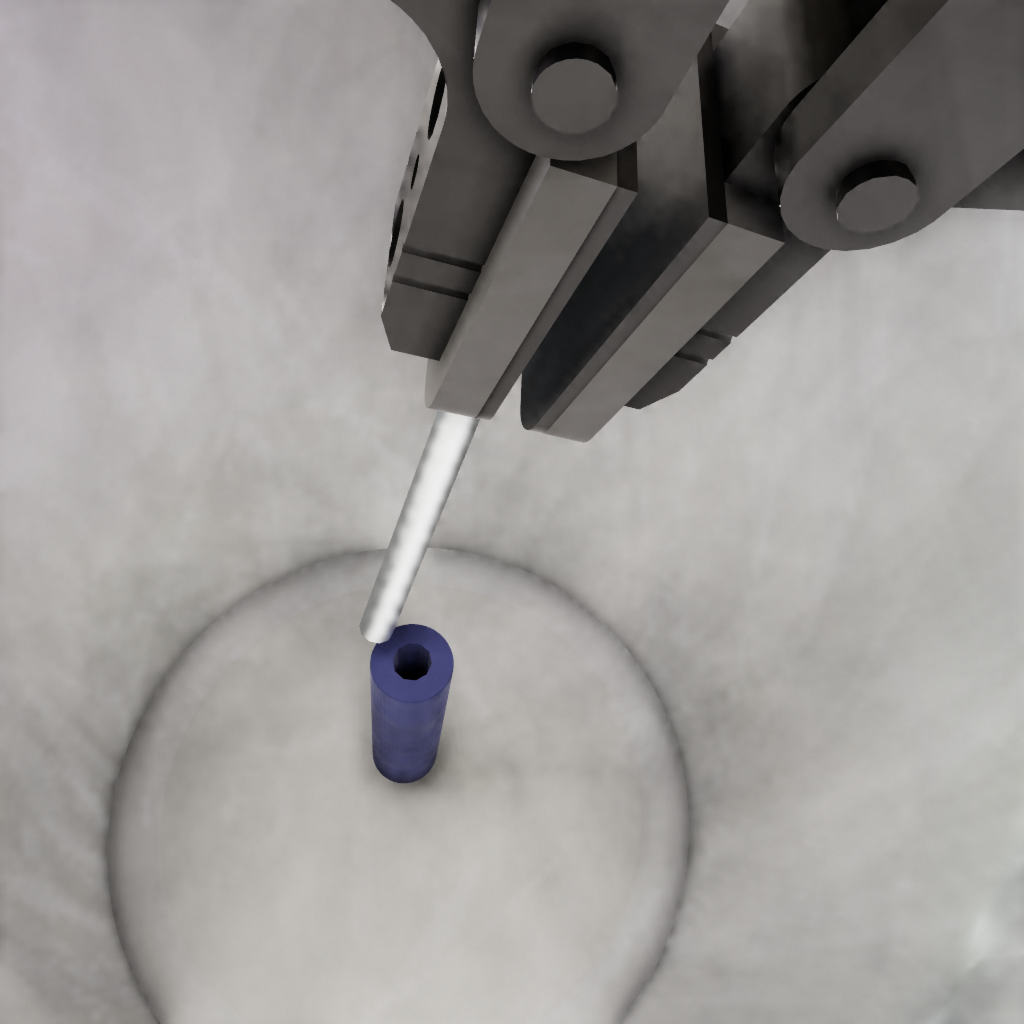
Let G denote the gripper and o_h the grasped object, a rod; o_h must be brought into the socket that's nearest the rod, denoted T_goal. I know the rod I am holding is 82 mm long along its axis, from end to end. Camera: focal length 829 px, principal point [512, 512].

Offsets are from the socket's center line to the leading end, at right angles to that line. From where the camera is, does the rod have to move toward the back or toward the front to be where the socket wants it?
front
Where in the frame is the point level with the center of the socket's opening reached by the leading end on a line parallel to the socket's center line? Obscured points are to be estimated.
[376, 636]
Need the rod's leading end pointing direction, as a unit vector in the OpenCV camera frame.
[-0.34, 0.71, 0.61]
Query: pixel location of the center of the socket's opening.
[412, 661]
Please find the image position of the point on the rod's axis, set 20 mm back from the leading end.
[407, 547]
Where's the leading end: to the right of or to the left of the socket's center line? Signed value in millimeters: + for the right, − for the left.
-6
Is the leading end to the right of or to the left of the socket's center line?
Left
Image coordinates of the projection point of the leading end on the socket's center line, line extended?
[412, 654]
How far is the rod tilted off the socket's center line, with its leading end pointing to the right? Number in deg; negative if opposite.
-13.6
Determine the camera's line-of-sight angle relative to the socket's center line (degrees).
22.1
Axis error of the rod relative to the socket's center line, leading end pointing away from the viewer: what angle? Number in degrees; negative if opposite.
-15.8
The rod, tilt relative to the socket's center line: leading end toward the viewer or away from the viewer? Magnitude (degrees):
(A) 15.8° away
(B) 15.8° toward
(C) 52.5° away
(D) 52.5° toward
B
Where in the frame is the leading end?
[376, 629]
